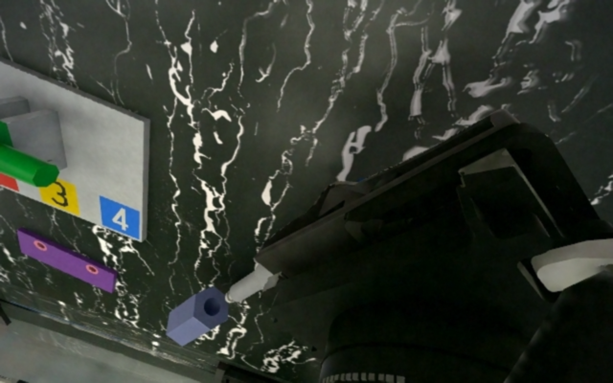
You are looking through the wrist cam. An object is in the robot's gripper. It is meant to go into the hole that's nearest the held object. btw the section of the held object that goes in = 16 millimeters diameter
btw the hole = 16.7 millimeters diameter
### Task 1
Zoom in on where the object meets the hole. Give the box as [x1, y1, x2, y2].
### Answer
[170, 240, 270, 340]
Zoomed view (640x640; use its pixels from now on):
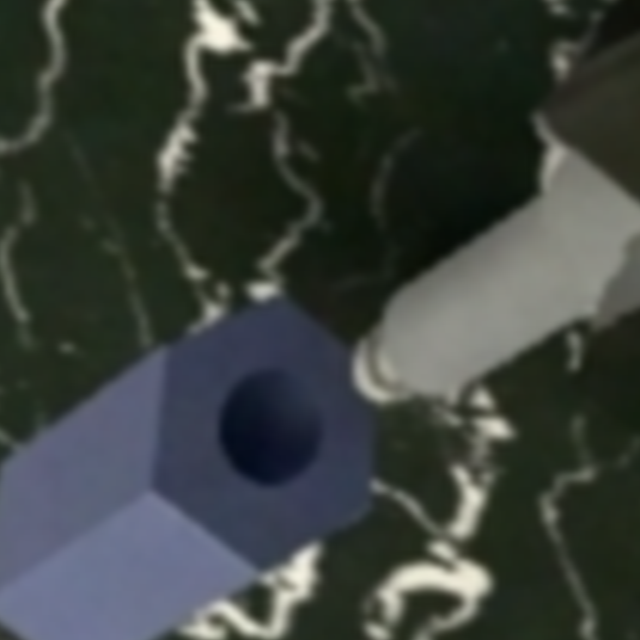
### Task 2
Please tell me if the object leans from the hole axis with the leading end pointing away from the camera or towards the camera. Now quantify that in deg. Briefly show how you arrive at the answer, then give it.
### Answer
Leading end at [376, 372]
50 mm back along its center line: [580, 242]
If it were straight, that would be at [584, 239]
The difference has a component of 4.8 px towards the camera
At about 5.7 px/mm, that's 4.8 / 5.7 = 0.8 mm
Its back end leans asin(0.8 / 50) = 1° that way, so its leading end points away from the camera
So: 1° away
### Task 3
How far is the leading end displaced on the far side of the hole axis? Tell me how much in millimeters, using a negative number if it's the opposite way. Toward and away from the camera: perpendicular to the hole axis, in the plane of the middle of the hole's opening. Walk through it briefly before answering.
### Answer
Leading end at [376, 372], hole at [271, 426]
Gap along the axis ≈ 17.9 mm
Pushed straight in, it lands at [312, 414]
Its miss has a component of 41.9 px away from the camera
Scale that way ≈ 6.23 px/mm
Offset = 41.9 / 6.23 = 6.7 mm
So: +6.7
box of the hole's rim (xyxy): [219, 369, 322, 486]
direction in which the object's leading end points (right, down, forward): [-0.69, 0.54, 0.48]
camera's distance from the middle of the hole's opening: 28.1 cm
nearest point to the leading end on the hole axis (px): [336, 384]
